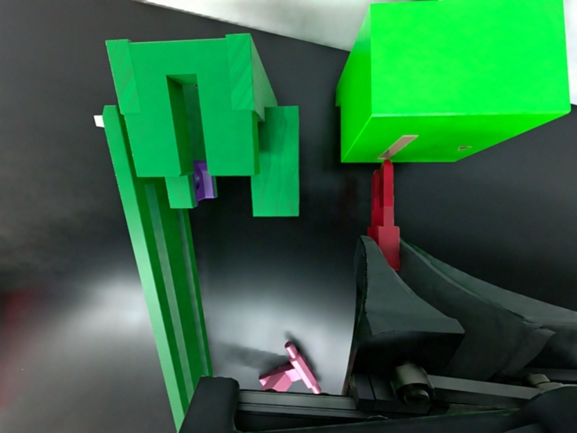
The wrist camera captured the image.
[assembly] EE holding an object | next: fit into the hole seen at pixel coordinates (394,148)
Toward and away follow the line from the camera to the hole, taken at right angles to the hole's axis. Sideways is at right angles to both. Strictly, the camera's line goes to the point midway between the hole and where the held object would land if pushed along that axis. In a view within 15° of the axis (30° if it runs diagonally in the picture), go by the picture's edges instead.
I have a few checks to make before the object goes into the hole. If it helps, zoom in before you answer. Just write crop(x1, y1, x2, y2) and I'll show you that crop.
crop(280, 140, 470, 330)
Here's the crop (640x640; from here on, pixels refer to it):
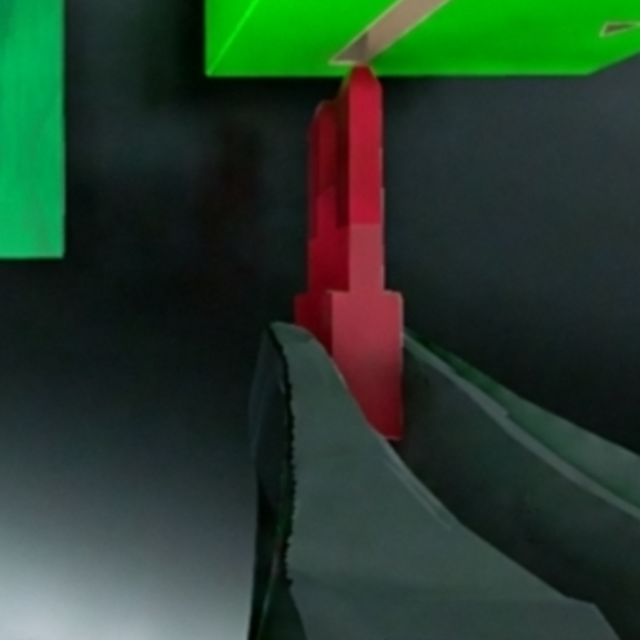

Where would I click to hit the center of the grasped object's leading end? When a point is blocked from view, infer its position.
[340, 88]

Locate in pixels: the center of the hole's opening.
[387, 29]

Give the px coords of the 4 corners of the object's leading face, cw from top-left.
[350, 63], [374, 62], [332, 108], [313, 108]

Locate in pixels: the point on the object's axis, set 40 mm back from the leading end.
[342, 317]

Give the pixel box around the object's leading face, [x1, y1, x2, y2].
[313, 62, 374, 108]

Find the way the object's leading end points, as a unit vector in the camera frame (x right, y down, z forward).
[0.02, -1.00, 0.07]

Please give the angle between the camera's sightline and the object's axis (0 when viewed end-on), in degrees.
73°

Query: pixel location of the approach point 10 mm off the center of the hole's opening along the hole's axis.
[388, 96]

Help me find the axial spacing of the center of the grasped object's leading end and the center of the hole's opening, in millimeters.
3.1 mm

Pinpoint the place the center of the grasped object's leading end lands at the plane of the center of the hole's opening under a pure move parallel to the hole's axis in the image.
[340, 70]

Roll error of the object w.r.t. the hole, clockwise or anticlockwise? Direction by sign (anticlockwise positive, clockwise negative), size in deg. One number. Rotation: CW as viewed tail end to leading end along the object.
7

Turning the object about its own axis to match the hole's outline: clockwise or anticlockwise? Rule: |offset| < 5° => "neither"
Clockwise

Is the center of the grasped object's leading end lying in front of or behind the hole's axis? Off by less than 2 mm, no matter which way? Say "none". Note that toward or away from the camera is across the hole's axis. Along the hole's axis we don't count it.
Behind

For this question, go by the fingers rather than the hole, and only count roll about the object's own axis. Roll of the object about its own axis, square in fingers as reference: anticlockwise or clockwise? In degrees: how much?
Anticlockwise, 6°

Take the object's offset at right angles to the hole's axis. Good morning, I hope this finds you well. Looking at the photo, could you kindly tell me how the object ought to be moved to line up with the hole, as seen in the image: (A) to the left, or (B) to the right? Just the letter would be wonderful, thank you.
B

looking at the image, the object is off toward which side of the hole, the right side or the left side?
the left side
